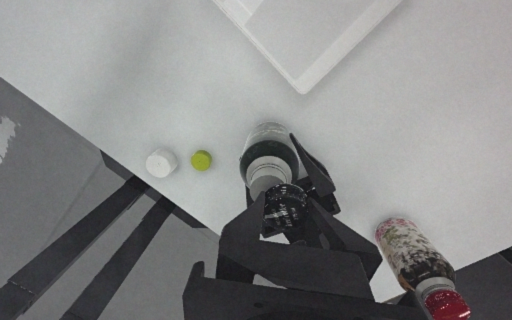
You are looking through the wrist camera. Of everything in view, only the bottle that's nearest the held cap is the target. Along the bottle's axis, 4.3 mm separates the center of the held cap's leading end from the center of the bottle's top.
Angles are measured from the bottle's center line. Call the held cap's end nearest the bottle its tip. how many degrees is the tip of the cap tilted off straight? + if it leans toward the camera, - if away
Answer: +10°
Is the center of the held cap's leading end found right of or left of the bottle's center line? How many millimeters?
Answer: 14.2 mm right
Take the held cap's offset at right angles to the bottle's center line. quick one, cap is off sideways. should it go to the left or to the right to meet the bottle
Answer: to the left
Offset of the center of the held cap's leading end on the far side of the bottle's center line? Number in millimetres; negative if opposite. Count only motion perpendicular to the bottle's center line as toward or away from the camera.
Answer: +4.7
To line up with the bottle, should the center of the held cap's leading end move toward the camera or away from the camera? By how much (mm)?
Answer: 4.7 mm toward
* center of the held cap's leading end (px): (284, 199)
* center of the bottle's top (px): (268, 191)
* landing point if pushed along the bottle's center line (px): (284, 196)
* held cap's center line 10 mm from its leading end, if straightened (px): (284, 205)
